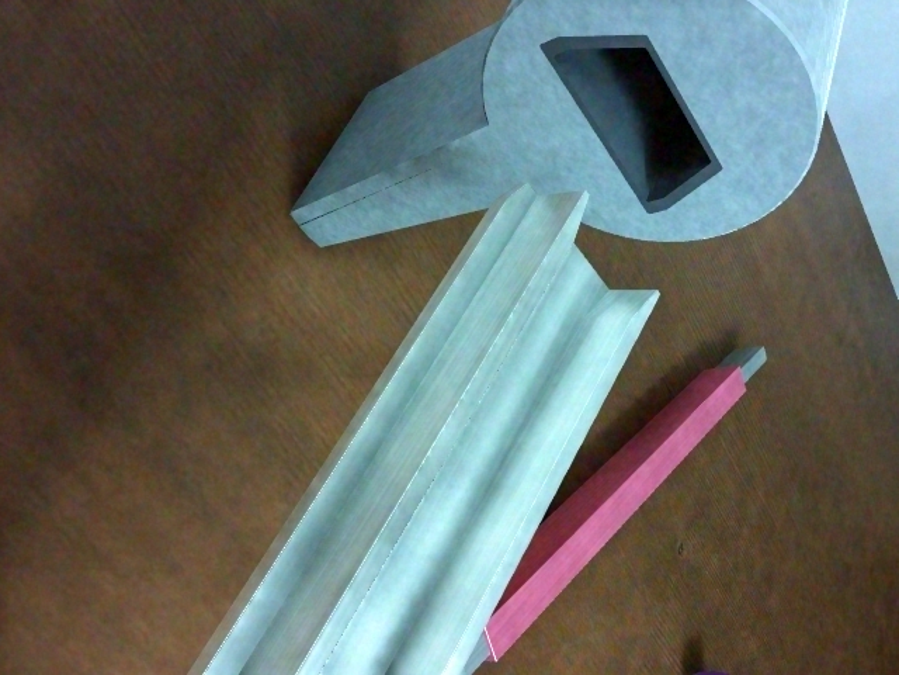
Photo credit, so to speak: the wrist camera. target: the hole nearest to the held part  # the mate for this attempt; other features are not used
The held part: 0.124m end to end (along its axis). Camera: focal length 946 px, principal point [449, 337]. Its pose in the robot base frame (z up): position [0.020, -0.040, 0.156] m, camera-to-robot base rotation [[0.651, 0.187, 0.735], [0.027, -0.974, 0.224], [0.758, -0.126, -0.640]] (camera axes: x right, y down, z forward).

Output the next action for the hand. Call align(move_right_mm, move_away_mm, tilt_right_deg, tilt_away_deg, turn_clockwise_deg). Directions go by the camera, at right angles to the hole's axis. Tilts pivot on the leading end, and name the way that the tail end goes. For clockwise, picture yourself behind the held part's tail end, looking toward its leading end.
align(-0.1, -0.3, 8, -10, 0)
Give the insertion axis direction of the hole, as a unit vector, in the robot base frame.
[0.50, 0.87, 0.00]
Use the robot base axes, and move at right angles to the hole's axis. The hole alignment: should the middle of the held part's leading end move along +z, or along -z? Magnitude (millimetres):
0 mm
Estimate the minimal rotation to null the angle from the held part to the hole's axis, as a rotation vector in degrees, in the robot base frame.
[-11, 6, -2]
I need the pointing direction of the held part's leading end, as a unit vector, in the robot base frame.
[0.46, 0.86, 0.22]
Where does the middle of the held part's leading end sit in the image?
[593, 245]
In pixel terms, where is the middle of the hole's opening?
[640, 120]
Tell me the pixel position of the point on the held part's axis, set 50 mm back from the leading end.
[422, 541]
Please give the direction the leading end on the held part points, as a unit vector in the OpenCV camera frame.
[0.49, -0.78, 0.39]
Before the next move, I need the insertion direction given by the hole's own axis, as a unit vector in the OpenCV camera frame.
[0.35, -0.75, 0.56]
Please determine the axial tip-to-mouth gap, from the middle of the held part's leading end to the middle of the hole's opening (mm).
29 mm
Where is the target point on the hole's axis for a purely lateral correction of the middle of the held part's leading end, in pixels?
[593, 243]
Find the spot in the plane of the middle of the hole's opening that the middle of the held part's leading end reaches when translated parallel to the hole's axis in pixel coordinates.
[640, 121]
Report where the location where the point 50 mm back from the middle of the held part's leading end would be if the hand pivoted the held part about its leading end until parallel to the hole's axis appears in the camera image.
[480, 544]
